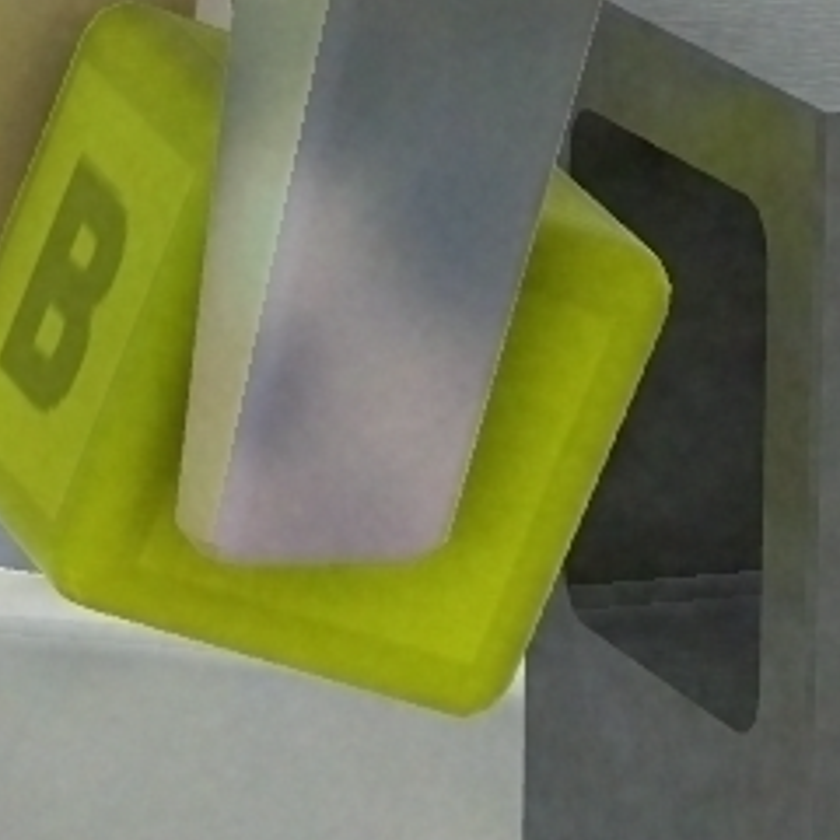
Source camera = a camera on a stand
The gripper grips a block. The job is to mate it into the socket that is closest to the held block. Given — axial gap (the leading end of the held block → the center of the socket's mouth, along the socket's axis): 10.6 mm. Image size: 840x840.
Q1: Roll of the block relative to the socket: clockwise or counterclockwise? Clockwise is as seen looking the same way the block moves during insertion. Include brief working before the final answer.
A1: Across its leading end, its midline runs from [425, 644] to [609, 204]
Matched to the socket, that would run from [434, 652] to [599, 198]
So it's rolled about 6° clockwise
Final answer: clockwise

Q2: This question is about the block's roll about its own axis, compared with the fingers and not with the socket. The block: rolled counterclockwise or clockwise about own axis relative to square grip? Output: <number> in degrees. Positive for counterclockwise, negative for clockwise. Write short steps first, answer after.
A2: Across its leading end, its midline runs from [425, 644] to [609, 204]
Square in the fingers, that would run from [434, 652] to [599, 197]
So it's rolled about 6° clockwise
Final answer: -6

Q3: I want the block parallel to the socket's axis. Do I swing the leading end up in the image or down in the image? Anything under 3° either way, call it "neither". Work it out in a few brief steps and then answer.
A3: Leading end at [516, 425]
30 mm back along its center line: [126, 304]
If it were straight, that would be at [95, 458]
The difference has a component of 150.5 px up in the image
At about 15.03 px/mm, that's 150.5 / 15.03 = 10.0 mm
Its rear end leans asin(10.0 / 30) = 19° that way, so its leading end points down in the image
Final answer: up

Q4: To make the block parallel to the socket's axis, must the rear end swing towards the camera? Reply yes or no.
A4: no
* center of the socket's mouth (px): [662, 416]
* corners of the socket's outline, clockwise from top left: [570, 98], [768, 207], [758, 748], [563, 610]
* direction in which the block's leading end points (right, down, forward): [0.87, 0.27, 0.42]
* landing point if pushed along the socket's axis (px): [662, 414]
